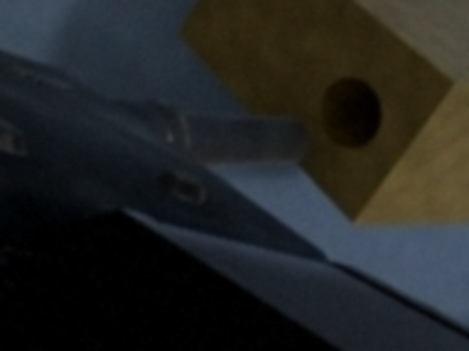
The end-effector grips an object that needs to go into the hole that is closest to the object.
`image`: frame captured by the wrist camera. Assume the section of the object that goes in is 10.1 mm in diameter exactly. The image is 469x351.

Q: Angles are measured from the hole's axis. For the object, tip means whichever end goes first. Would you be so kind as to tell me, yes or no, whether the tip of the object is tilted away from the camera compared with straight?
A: Yes
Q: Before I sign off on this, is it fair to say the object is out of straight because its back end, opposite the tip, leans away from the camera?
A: No
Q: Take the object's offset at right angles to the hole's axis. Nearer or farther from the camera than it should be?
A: nearer
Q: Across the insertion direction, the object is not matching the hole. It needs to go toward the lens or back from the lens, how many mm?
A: Back from the lens, 0.7 mm.
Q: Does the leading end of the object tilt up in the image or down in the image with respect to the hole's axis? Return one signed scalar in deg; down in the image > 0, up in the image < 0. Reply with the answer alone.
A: -1
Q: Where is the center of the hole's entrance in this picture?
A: (350, 112)
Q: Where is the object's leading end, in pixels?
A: (293, 140)
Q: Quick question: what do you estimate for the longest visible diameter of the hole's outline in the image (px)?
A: 72
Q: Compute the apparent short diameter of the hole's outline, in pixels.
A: 61
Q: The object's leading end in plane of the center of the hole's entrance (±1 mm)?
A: No
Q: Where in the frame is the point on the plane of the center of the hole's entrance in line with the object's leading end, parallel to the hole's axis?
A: (354, 143)
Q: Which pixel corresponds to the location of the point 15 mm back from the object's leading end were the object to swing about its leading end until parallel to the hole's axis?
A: (219, 136)
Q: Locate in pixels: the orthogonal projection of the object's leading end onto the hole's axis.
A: (289, 108)
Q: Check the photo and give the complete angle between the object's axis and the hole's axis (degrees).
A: 8
